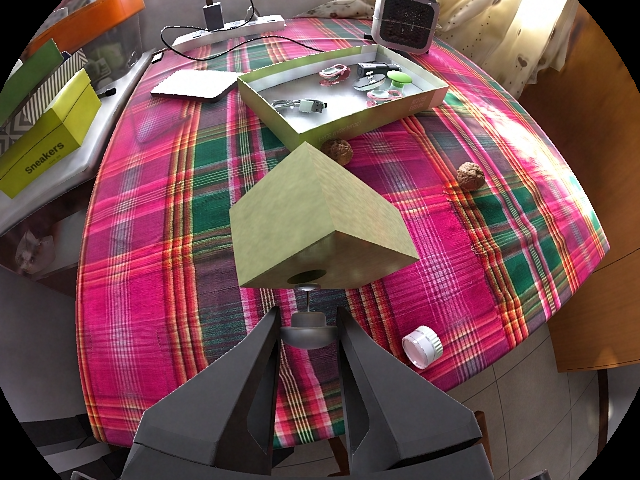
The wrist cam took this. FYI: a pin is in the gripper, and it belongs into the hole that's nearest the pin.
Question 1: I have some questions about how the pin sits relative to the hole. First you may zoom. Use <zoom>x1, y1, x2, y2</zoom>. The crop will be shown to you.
<zoom>240, 220, 380, 360</zoom>
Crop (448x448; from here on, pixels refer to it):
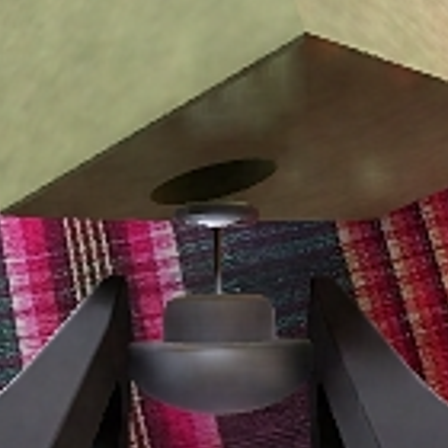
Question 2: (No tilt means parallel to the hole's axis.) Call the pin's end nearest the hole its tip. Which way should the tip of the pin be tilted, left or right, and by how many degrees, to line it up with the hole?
Left, 13 degrees
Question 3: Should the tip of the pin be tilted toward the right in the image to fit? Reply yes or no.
no
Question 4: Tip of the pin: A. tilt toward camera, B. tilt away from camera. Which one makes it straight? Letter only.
B
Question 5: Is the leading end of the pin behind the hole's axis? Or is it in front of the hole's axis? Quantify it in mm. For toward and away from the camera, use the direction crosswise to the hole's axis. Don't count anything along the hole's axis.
in front, 0.6 mm
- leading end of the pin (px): (216, 203)
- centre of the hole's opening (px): (214, 183)
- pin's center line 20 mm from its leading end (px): (219, 342)
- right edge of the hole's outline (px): (277, 166)
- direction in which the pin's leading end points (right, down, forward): [-0.03, -0.95, 0.31]
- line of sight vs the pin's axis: 82°
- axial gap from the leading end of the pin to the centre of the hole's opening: 3.3 mm
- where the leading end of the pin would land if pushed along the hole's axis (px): (210, 182)
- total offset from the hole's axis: 0.8 mm
